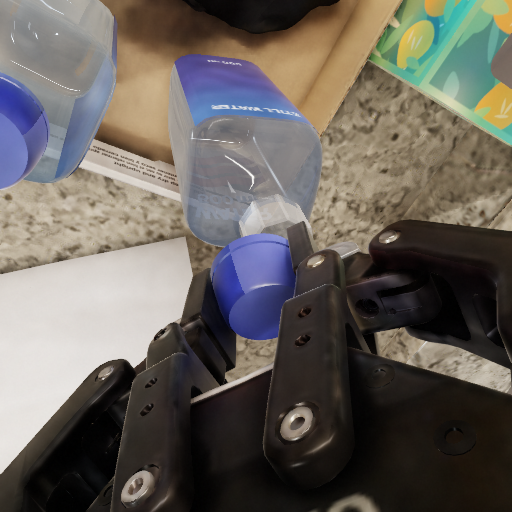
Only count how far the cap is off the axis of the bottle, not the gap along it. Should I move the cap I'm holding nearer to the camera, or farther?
I should move it farther.

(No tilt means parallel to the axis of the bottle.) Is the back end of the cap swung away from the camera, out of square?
Yes

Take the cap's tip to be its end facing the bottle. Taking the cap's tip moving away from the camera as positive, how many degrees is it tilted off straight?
-3.9°

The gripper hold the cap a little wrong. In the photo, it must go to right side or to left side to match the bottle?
Right side

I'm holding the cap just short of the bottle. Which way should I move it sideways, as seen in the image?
Right.

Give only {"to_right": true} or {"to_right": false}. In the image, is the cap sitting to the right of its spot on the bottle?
{"to_right": false}

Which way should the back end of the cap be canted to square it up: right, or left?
It should be canted right.
